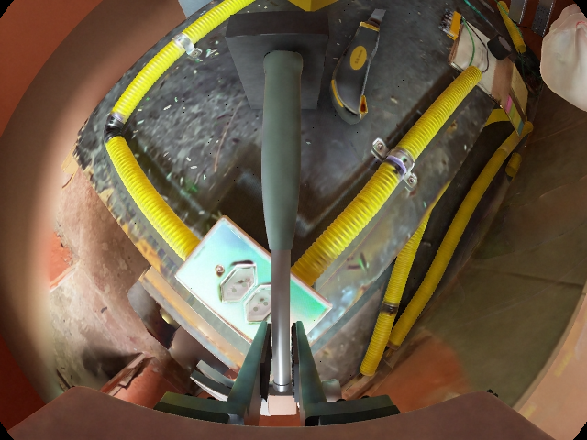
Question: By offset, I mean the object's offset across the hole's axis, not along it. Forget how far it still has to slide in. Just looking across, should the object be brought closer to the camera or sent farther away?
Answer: farther away
